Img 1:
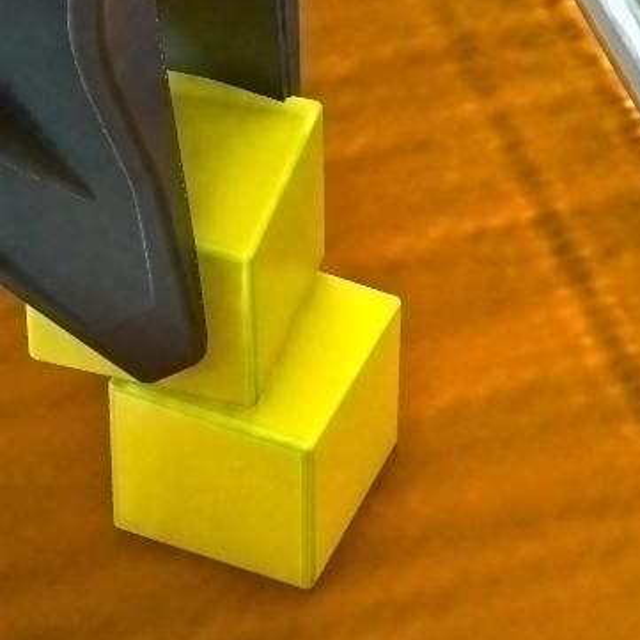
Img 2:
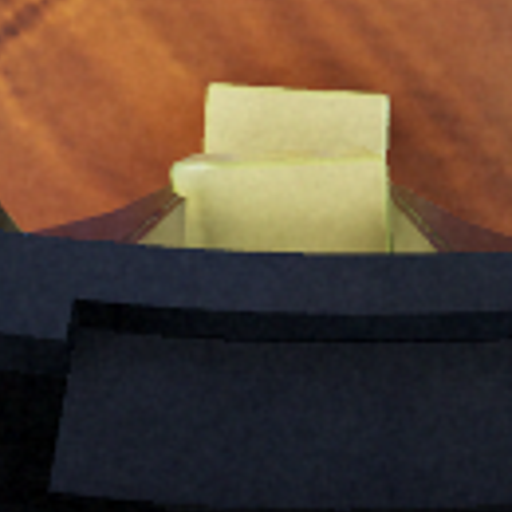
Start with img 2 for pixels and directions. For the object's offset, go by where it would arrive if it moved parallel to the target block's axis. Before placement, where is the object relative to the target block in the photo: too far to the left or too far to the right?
It's too far to the left.

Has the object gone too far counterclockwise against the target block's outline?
Yes

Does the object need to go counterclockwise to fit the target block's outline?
No

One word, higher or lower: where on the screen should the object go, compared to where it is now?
higher
